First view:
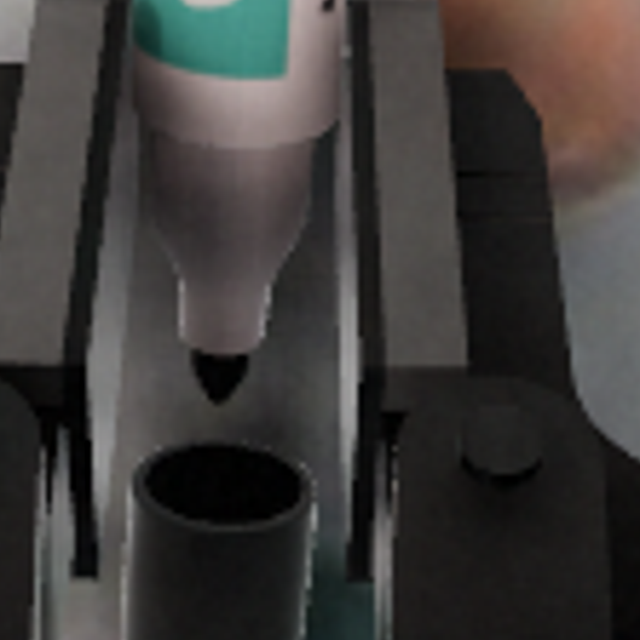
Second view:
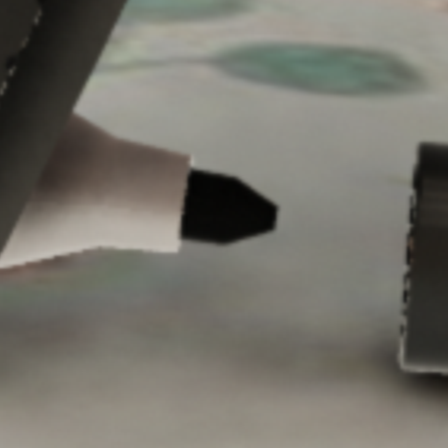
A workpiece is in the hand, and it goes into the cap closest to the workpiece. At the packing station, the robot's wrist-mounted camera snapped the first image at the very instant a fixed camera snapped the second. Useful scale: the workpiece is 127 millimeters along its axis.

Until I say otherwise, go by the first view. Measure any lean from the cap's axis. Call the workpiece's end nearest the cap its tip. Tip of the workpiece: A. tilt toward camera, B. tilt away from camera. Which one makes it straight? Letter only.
A
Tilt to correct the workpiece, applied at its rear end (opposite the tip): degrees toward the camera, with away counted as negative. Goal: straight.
-5°
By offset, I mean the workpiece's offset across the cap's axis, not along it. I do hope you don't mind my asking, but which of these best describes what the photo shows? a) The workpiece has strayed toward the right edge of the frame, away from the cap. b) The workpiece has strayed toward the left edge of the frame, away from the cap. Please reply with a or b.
b
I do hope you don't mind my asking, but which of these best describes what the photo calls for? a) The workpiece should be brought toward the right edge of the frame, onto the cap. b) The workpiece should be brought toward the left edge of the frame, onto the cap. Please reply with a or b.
a
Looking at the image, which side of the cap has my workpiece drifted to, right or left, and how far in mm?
Left, 1.0 mm
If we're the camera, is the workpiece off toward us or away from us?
toward us
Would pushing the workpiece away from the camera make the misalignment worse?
No
